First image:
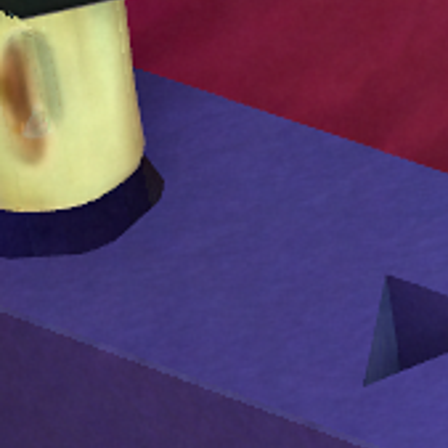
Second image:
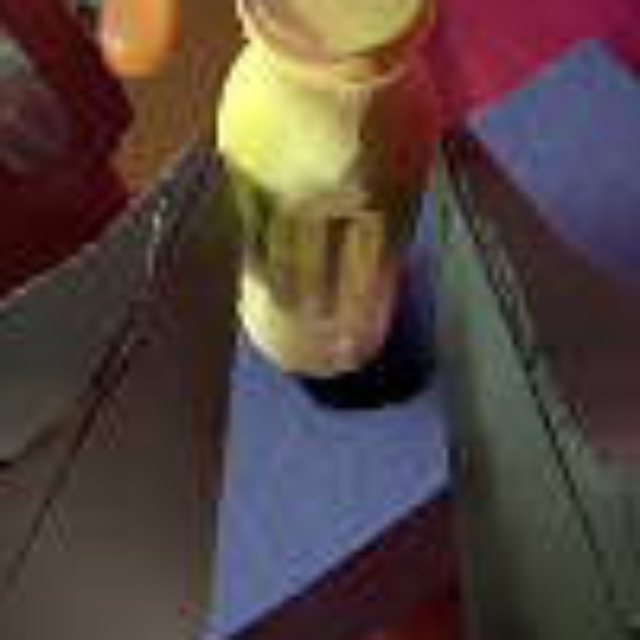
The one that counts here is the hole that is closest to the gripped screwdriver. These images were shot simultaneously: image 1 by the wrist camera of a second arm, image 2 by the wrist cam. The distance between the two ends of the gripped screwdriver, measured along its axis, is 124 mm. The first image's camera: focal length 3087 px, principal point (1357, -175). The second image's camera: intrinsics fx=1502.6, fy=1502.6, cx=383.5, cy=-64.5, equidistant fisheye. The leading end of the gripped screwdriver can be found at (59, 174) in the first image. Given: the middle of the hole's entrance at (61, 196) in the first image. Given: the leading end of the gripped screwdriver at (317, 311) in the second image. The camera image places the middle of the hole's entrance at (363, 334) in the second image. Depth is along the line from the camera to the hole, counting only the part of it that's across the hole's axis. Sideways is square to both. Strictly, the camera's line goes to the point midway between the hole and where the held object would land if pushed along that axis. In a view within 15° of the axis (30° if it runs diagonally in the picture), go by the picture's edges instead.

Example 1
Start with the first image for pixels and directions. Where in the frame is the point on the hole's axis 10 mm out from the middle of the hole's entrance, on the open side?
(45, 124)
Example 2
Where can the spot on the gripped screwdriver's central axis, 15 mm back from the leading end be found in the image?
(33, 50)
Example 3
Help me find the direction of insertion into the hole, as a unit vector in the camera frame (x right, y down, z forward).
[-0.05, 0.84, 0.54]
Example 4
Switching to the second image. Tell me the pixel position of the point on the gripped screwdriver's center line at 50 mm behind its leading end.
(331, 85)
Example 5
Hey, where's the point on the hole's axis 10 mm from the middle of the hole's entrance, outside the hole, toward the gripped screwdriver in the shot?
(355, 299)
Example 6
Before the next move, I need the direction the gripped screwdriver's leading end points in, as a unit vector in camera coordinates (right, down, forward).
[-0.06, 0.61, 0.79]
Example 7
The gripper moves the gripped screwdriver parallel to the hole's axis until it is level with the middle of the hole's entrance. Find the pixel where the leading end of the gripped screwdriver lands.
(323, 334)
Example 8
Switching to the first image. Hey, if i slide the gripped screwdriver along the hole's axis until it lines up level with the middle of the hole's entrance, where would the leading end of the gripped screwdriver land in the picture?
(70, 222)
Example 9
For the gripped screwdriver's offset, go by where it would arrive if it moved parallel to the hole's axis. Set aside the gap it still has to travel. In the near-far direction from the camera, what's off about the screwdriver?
It's too near the camera.
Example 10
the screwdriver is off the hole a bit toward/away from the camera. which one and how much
toward, 4.7 mm
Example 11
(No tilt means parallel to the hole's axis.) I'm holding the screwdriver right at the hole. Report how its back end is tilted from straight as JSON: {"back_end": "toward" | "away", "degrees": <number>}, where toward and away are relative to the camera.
{"back_end": "away", "degrees": 8}
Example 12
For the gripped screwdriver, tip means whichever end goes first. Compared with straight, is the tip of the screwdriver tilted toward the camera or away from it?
The tip is tilted 8° toward the camera.
